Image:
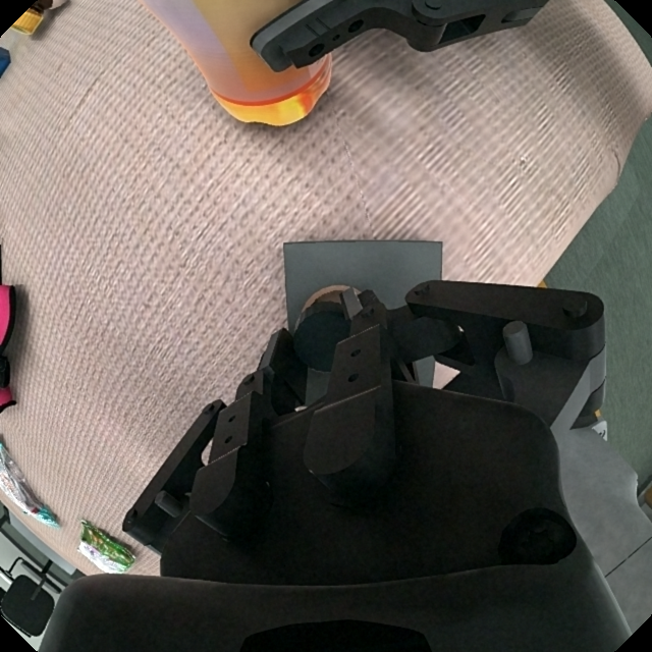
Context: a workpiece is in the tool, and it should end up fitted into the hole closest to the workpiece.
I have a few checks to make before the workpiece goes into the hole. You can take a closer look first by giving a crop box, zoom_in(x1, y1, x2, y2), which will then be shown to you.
zoom_in(250, 260, 400, 410)
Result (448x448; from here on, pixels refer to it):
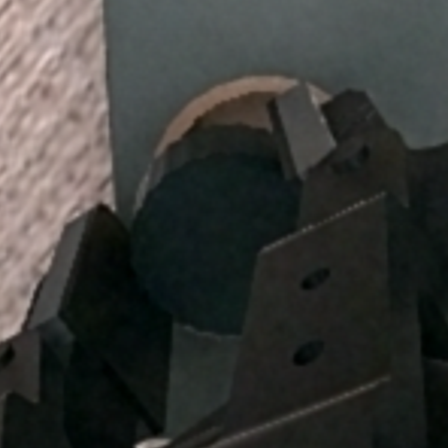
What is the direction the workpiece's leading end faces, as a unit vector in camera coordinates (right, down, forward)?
[0.00, -0.36, 0.93]
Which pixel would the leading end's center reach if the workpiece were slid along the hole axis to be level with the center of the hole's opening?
[229, 194]
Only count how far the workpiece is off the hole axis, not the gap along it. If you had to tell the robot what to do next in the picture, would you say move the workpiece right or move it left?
I'd say move it right.
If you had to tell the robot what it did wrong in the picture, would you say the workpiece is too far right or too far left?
I'd say it's too far left.
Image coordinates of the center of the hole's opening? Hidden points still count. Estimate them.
[264, 192]
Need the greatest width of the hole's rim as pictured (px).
201
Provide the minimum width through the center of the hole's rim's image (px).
193
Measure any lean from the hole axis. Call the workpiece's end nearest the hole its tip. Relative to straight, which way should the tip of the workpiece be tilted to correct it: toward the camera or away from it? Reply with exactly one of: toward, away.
away
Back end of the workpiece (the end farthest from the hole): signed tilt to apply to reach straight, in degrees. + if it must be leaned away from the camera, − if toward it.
-5°
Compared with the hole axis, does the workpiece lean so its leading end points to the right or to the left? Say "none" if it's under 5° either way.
none
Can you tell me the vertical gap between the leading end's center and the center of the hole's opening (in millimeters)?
12
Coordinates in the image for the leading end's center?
[230, 214]
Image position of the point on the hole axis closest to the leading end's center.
[268, 212]
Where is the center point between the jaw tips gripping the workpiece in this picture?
[218, 217]
